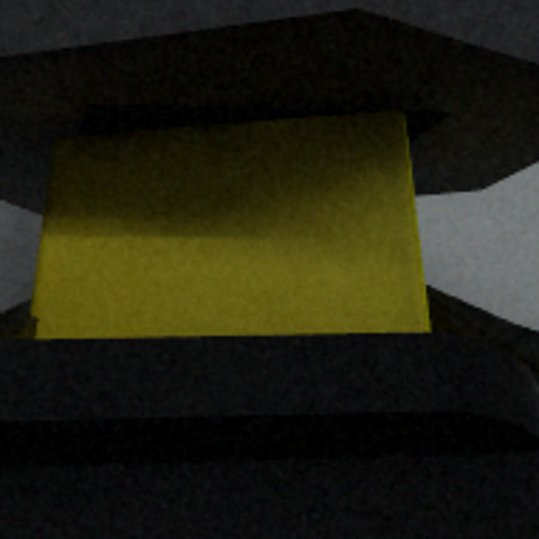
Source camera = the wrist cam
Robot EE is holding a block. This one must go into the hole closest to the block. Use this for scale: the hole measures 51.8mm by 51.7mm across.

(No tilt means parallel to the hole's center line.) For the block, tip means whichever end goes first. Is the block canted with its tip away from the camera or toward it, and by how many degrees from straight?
Tip away from the camera, 8°

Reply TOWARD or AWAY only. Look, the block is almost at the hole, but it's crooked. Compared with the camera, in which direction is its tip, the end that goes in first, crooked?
AWAY

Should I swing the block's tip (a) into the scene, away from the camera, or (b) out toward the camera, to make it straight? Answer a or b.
b

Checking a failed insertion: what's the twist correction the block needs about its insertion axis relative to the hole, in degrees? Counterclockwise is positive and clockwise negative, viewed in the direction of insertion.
-18°

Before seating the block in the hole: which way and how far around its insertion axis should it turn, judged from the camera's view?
clockwise 18°

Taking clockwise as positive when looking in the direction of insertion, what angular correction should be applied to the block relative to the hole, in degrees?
18°

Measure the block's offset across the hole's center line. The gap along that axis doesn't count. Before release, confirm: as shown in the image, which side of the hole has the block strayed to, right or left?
Right

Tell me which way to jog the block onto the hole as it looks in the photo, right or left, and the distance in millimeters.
Left, 0.8 millimeters

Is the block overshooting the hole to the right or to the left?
right

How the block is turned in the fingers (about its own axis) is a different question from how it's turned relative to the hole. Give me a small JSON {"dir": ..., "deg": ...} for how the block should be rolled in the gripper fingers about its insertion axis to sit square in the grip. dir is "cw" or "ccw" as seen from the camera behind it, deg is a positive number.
{"dir": "cw", "deg": 8}

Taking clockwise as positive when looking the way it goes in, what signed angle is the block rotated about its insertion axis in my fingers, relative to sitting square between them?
-8°
